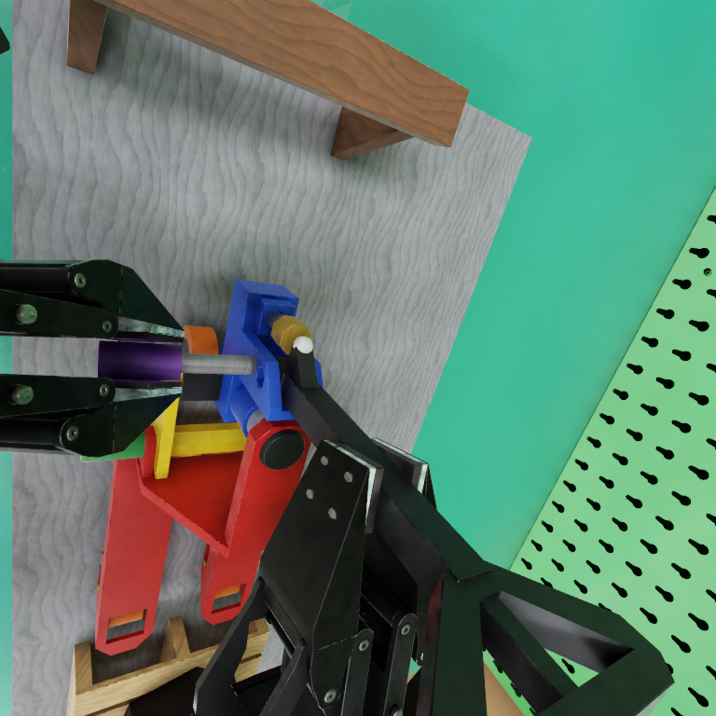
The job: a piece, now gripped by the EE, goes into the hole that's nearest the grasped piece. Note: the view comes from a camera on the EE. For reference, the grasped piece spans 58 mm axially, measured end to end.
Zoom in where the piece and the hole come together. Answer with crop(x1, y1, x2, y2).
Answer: crop(180, 320, 300, 440)
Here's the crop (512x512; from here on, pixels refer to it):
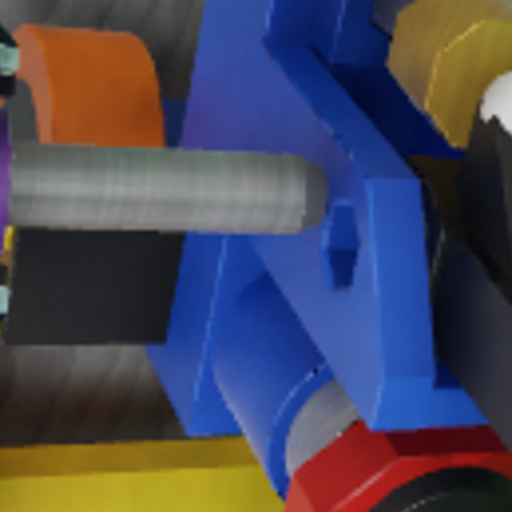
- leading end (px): (319, 195)
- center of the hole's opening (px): (340, 245)
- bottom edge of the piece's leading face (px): (318, 230)
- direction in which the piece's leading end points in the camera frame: [0.87, 0.04, 0.49]
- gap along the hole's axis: 1.4 mm
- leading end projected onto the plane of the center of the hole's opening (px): (332, 195)
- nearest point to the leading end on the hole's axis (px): (327, 245)
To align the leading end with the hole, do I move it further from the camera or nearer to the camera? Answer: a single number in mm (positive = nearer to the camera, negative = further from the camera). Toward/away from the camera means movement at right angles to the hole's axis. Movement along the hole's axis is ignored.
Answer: 2.7
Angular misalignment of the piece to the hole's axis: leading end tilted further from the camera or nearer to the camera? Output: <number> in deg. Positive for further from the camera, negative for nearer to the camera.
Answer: -4
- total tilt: 4°
